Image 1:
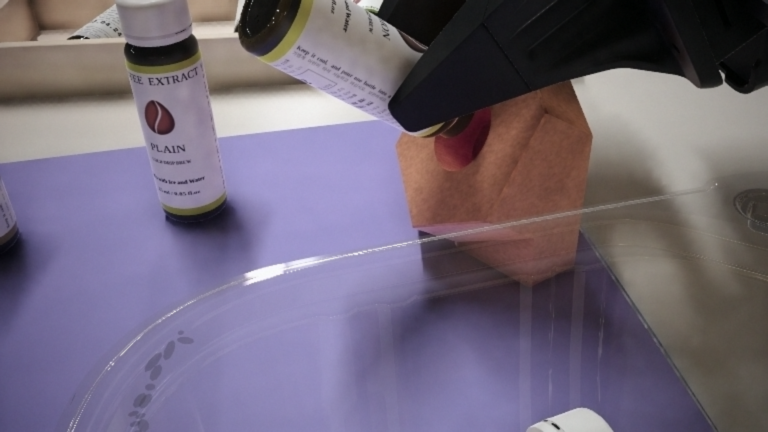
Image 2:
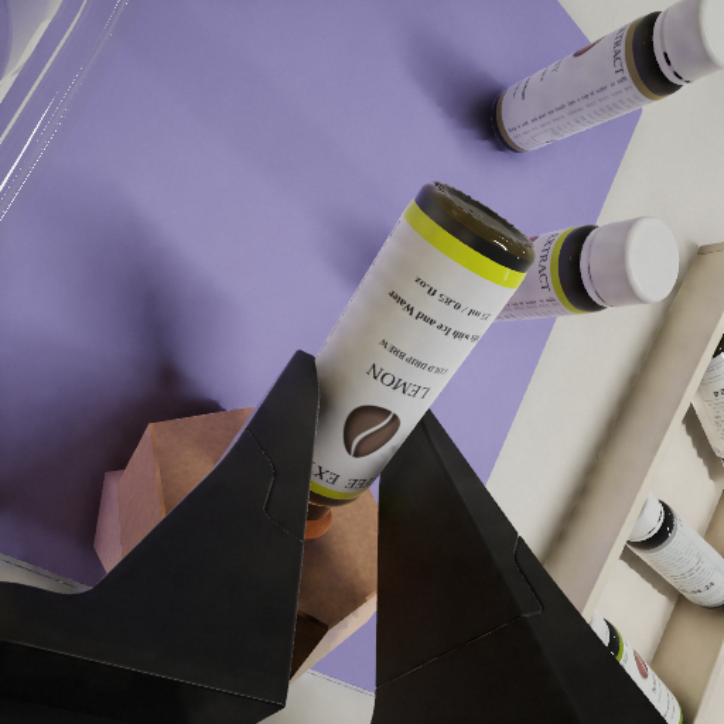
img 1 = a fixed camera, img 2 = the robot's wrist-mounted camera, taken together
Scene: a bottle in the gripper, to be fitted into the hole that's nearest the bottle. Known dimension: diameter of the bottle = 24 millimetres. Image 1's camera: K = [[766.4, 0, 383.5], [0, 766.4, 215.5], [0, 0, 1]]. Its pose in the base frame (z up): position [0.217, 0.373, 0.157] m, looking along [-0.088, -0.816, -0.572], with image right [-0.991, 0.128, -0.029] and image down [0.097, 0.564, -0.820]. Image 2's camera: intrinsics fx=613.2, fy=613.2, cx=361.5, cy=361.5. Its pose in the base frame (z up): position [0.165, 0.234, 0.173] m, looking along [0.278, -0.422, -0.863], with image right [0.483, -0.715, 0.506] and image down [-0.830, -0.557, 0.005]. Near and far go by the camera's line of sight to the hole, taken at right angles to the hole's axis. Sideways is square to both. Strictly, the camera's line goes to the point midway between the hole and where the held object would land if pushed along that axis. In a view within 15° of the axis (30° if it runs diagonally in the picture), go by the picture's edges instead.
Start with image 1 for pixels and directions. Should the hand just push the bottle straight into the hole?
No. Swing the bottle's rear end 3.6 degrees toward the bottom of the picture and 3.3 degrees away from the viewer, pivoting on its leading end. Shift the bottle 4 mm toward the bottom of the picture and 1 mm away from the viewer. Then push it straight in.
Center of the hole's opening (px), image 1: [461, 131]
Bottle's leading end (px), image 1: [455, 112]
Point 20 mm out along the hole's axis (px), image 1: [411, 109]
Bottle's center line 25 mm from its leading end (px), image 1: [395, 79]
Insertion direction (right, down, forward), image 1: [0.79, 0.25, 0.56]
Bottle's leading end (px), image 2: [298, 491]
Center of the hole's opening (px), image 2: [283, 496]
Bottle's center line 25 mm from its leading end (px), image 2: [354, 407]
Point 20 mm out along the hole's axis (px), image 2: [326, 430]
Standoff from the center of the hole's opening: 6 mm
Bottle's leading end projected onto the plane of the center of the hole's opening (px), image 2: [285, 510]
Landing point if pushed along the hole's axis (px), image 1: [470, 119]
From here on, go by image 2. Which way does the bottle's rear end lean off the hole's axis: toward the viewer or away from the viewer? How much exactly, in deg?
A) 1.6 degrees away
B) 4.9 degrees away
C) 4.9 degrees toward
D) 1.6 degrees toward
C
